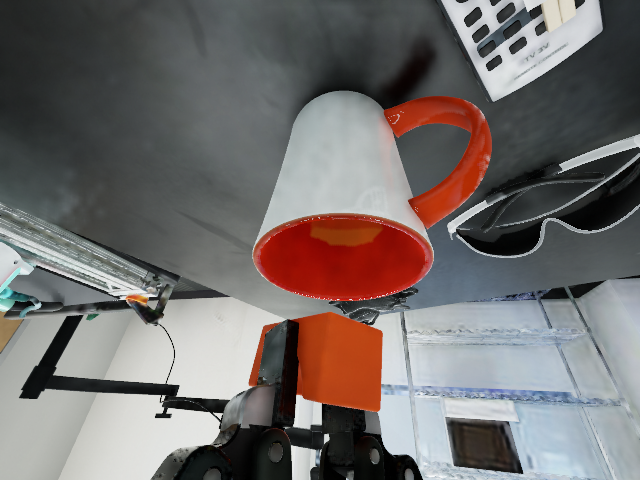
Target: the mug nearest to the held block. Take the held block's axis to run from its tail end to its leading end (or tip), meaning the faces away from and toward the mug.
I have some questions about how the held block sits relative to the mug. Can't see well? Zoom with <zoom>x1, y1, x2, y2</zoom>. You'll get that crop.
<zoom>200, 120, 560, 480</zoom>
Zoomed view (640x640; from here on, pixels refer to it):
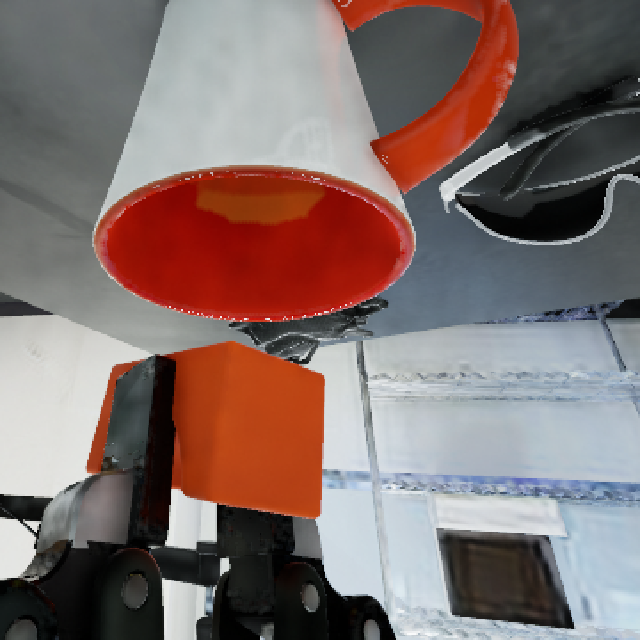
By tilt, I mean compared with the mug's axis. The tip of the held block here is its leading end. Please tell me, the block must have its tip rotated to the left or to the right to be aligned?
To the left.
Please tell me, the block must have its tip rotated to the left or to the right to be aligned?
To the left.
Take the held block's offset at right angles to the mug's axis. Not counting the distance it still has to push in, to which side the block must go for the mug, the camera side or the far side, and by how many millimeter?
To the camera side, 9 mm.
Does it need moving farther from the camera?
No.
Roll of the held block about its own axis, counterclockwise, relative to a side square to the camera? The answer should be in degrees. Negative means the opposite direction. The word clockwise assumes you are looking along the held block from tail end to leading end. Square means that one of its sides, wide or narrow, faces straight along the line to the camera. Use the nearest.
-33
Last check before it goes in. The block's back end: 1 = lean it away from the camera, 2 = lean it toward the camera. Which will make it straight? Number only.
2
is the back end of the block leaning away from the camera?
yes
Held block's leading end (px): (205, 368)
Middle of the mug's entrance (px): (249, 267)
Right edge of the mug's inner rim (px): (396, 272)
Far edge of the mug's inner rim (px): (244, 319)
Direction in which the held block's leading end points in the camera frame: [0.16, -0.85, 0.51]
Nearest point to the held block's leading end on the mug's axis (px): (249, 360)
